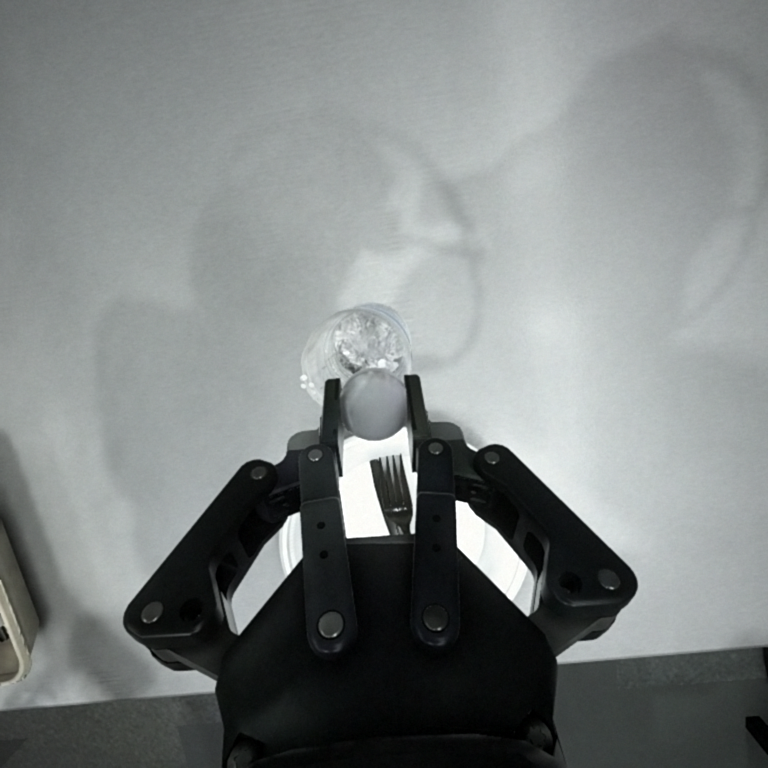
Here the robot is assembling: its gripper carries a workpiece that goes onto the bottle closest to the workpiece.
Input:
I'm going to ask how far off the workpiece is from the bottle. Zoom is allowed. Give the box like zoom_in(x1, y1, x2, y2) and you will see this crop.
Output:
zoom_in(300, 290, 470, 460)
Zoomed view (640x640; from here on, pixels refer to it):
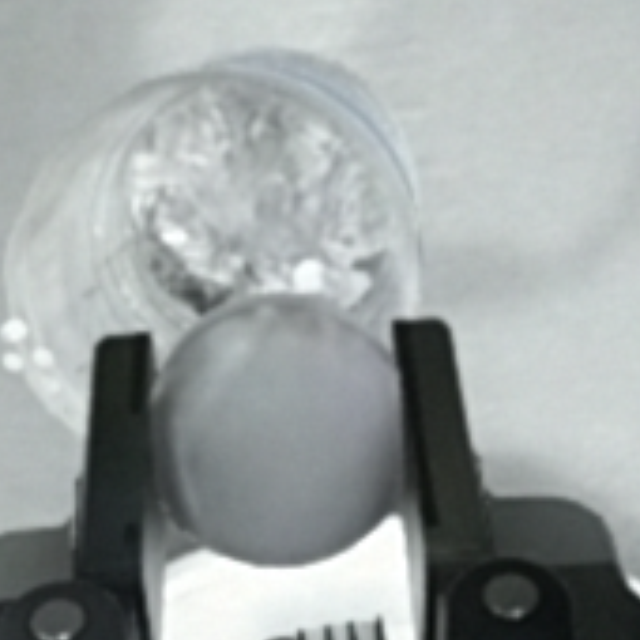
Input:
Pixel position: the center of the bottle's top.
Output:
(170, 345)
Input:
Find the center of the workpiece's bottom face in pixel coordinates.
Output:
(279, 417)
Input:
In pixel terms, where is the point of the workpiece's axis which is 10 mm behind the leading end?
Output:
(279, 437)
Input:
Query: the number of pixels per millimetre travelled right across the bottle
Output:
8.4
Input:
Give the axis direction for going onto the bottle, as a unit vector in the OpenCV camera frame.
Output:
[0.04, -0.19, 0.98]
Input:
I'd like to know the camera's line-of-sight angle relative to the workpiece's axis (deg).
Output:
13
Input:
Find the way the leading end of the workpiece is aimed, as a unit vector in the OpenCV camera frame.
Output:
[-0.02, -0.18, 0.98]
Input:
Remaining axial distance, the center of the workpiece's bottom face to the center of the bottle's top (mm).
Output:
Unclear when looking along the axis: about 0 to 20 mm. A look from the side would settle it.
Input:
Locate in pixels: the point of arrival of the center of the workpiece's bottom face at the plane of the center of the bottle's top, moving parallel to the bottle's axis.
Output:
(283, 403)
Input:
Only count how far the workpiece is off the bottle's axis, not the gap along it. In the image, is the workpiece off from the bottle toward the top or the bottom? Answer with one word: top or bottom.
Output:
bottom
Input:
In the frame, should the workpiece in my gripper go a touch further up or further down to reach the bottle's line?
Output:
up
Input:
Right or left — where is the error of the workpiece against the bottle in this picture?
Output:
Right
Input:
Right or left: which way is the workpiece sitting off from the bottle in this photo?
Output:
right
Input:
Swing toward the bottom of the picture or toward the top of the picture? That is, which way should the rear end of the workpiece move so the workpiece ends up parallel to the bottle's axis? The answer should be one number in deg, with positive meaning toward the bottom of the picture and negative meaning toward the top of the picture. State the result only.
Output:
1
